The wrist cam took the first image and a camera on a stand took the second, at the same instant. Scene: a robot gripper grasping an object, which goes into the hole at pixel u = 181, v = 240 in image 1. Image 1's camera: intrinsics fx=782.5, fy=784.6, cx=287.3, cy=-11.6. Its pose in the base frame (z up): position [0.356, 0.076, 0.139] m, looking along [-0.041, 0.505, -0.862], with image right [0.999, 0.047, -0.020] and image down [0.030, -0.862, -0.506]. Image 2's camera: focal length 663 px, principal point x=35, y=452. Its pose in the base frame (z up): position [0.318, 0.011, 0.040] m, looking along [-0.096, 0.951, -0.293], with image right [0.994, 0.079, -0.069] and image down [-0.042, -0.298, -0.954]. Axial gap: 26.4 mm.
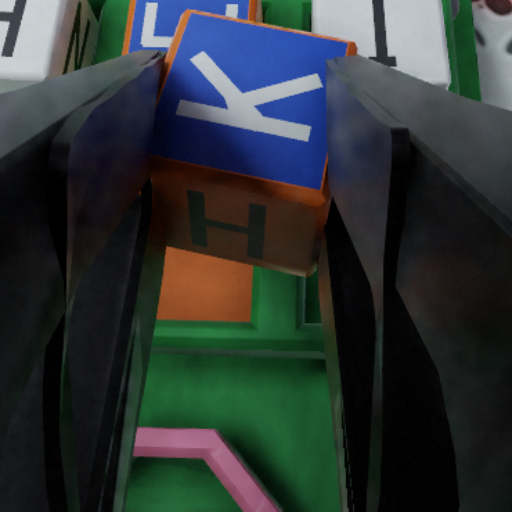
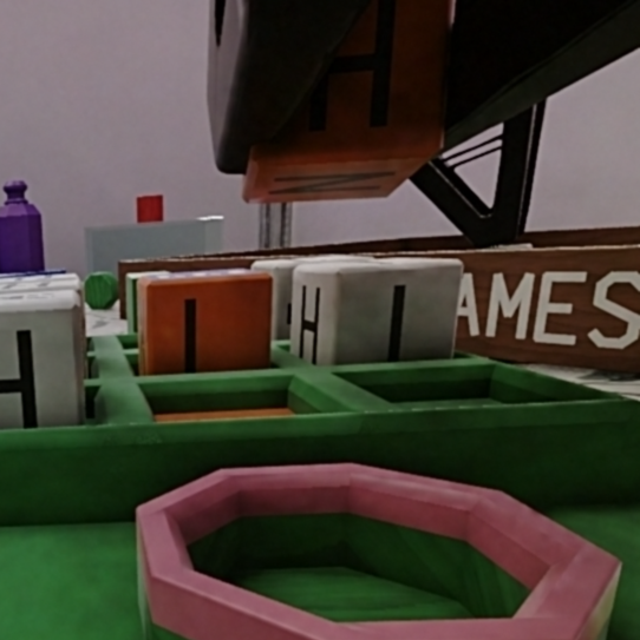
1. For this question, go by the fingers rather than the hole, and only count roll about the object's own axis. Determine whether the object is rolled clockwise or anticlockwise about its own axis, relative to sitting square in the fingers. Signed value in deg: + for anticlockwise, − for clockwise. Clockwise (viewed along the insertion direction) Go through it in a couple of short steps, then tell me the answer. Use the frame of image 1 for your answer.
Across its bottom, its midline runs from x=168, y=166 to x=328, y=200
Square in the fingers, that would run from x=165, y=182 to x=329, y=185
So it's rolled about 12° clockwise
Answer: -12
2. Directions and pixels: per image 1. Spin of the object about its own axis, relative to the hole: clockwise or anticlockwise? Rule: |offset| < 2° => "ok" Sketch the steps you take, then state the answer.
Across its bottom, its midline runs from x=168, y=166 to x=328, y=200
Matched to the hole, that would run from x=165, y=179 to x=329, y=187
So it's rolled about 10° clockwise
Answer: Clockwise
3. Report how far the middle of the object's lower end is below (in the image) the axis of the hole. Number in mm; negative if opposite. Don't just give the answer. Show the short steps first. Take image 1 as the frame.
Bottom at x=247, y=183, hole at x=181, y=240
Gap along the axis ≈ 26.4 mm
Pushed straight in, it lands at x=259, y=234
Its miss has a component of 5.2 px toward the top of the picture
Scale that way ≈ 6.81 px/mm
Offset = 5.2 / 6.81 = 0.8 mm
Answer: -0.8
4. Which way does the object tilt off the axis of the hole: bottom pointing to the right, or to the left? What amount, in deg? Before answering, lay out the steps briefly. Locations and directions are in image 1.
Bottom at x=247, y=183
20 mm back along its center line: x=250, y=94
If it were straight, that would be at x=234, y=125
The difference has a component of 14.2 px to the right
At about 9.88 px/mm, that's 14.2 / 9.88 = 1.4 mm
Its upper end leans asin(1.4 / 20) = 4° that way, so its bottom points to the left
Answer: 4° left
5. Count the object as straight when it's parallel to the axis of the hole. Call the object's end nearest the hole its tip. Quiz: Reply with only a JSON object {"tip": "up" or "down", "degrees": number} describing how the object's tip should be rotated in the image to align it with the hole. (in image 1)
{"tip": "up", "degrees": 10}
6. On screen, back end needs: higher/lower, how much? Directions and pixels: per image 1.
Lower, 10°
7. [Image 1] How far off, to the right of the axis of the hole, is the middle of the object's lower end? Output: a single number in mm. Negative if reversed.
+11.6
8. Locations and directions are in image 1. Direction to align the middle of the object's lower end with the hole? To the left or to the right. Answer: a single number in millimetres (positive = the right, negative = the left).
-11.6
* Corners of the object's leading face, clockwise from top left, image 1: x=191, y=99, x=341, y=129, x=313, y=282, x=142, y=244
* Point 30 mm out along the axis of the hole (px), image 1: x=146, y=181
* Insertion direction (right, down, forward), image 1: [0.02, 0.51, 0.86]
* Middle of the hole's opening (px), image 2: x=232, y=395
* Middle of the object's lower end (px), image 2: x=328, y=183
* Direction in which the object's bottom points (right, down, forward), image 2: [-0.01, 0.99, 0.13]
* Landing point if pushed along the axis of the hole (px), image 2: x=316, y=389
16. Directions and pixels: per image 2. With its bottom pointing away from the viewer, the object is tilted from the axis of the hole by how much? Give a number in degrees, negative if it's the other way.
-11
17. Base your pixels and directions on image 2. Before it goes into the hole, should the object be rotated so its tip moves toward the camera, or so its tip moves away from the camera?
It should be rotated so its tip moves away from the camera.
